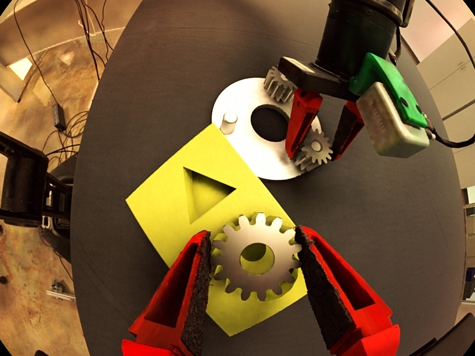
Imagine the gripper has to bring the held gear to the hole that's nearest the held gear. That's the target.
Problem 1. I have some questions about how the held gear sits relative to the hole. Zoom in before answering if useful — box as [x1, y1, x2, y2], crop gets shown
[150, 156, 350, 356]
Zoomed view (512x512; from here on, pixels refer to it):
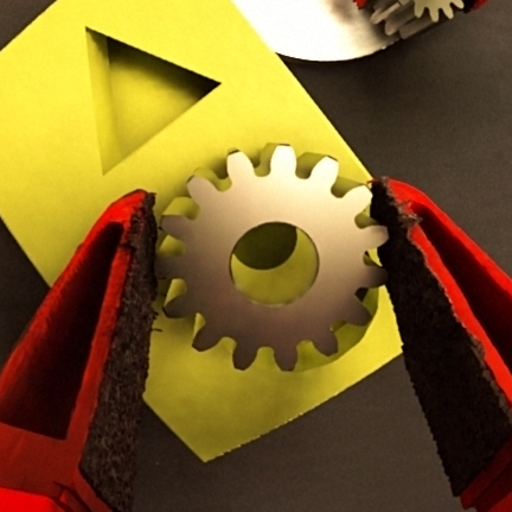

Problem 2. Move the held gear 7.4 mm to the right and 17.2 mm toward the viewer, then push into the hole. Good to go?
Not yet. That move goes the wrong way. Swing the held gear's tail end 7.1° to the left and 5.1° away from the viewer, pivoting on its leading end. Move the held gear 7.4 mm to the right and 17.2 mm away from the viewer. Then push it straight in.

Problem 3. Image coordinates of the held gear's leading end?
(263, 237)

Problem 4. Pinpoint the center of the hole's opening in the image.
(290, 297)

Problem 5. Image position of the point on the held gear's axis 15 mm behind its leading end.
(269, 252)

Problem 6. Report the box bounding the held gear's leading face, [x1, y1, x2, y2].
[168, 143, 355, 325]

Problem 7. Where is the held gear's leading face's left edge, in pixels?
(167, 231)

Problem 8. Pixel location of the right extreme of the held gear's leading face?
(356, 239)

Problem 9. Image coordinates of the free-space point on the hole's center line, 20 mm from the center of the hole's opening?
(290, 334)

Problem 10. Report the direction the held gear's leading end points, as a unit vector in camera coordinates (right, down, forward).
[0.00, 0.16, 0.99]

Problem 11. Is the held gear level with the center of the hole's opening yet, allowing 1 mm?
no

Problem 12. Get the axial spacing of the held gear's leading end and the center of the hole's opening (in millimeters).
7.1

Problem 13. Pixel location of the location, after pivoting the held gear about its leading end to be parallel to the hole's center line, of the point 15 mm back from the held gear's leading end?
(259, 258)

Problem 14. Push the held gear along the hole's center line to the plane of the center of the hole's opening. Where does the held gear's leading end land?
(264, 229)
